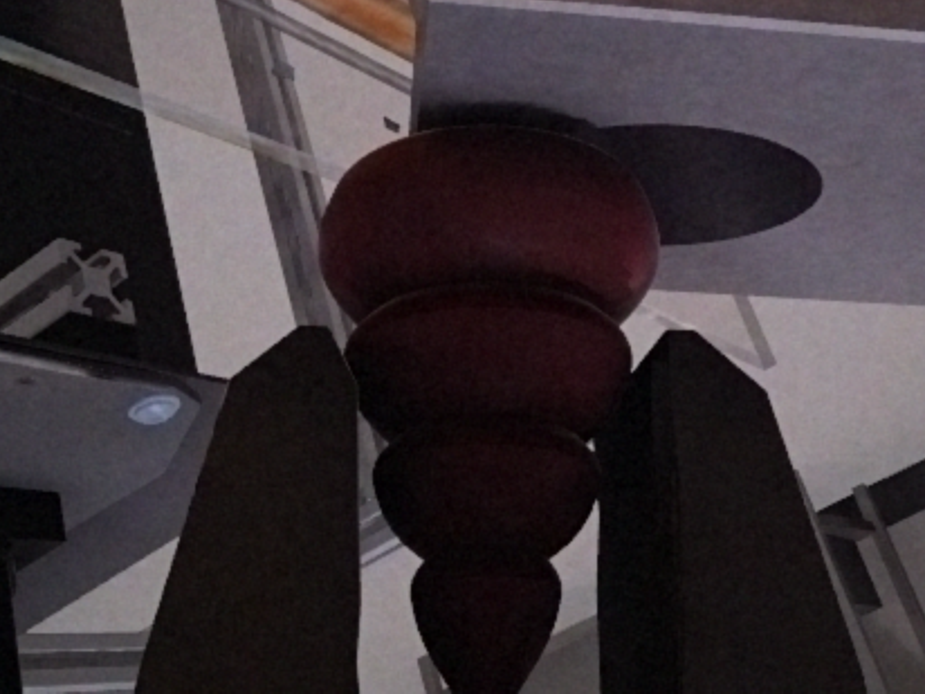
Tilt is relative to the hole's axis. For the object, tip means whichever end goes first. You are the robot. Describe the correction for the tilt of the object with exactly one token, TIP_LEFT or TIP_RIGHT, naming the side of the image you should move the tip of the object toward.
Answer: TIP_RIGHT
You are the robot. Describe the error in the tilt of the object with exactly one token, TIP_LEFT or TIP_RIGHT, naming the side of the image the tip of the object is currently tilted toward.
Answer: TIP_LEFT
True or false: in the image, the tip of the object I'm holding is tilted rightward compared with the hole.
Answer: False
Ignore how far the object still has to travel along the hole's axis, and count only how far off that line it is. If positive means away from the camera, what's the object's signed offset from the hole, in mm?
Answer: -7.4 mm
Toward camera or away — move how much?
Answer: 7.4 mm away from the camera.
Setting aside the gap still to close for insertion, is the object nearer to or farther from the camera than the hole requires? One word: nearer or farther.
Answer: nearer
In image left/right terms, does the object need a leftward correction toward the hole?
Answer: No
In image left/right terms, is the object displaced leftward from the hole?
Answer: Yes
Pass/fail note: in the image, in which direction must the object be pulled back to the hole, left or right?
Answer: Right
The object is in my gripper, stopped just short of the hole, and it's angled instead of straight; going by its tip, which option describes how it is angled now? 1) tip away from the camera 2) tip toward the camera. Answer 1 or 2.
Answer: 1
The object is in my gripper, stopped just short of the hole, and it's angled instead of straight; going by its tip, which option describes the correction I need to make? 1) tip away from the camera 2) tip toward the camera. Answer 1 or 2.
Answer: 2
